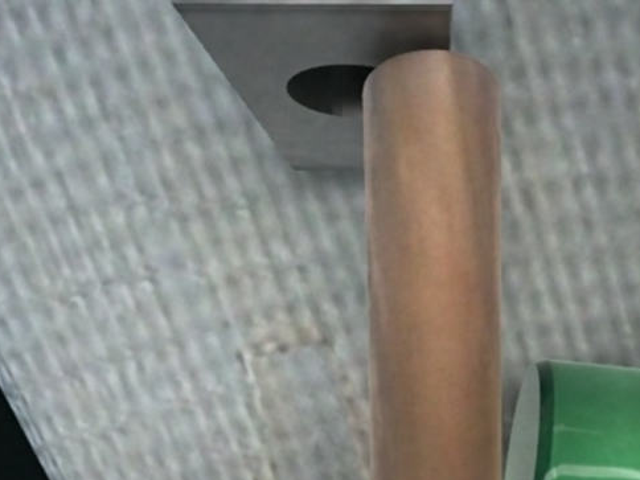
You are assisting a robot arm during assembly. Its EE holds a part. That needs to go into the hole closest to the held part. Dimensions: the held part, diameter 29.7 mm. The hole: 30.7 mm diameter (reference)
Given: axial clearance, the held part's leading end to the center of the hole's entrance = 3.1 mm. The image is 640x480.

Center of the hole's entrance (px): (353, 93)
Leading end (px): (431, 86)
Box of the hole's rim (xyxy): [286, 64, 418, 117]
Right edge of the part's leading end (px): (499, 88)
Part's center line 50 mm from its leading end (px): (434, 322)
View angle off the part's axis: 62.3°
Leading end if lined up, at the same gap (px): (353, 108)
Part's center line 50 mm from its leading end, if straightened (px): (431, 325)
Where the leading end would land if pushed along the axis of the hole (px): (431, 70)
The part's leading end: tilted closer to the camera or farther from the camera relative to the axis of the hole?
Farther
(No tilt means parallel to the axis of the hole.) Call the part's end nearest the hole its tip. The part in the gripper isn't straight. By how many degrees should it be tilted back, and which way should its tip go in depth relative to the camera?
7.0°, tip toward the camera
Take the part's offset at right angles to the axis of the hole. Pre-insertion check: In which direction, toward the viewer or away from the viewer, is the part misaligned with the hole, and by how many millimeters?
Toward the viewer, 13 mm
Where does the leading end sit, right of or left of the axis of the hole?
Right
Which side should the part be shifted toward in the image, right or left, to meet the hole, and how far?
Left, 18 mm
